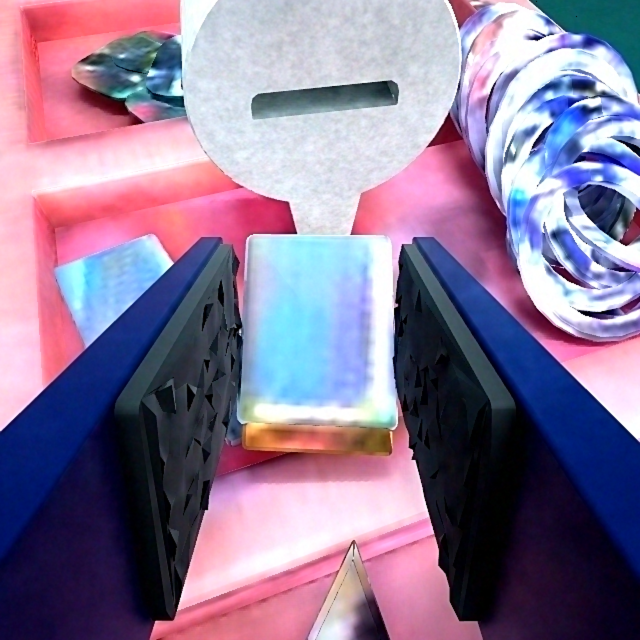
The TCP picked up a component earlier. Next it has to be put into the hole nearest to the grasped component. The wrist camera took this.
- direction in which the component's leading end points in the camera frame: [0.00, -0.97, 0.23]
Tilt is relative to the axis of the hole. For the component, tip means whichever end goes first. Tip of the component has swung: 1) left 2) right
2
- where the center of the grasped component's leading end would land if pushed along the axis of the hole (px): (301, 148)
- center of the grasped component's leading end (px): (320, 233)
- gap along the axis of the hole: 2.57 cm
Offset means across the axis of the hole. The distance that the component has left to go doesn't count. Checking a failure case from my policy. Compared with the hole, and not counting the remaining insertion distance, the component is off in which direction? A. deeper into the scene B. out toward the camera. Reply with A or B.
A
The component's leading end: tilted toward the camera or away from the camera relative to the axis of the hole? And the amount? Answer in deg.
toward, 19 degrees
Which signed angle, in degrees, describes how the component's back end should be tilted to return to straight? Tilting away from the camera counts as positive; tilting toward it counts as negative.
-19°
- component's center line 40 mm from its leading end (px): (320, 450)
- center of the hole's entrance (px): (325, 99)
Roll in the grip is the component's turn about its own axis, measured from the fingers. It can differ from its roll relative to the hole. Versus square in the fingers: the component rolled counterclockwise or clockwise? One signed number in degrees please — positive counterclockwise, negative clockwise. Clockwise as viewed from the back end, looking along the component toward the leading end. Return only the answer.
-7
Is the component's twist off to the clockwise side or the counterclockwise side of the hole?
clockwise
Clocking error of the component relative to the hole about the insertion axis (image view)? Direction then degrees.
CW 5 deg
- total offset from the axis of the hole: 1.21 cm
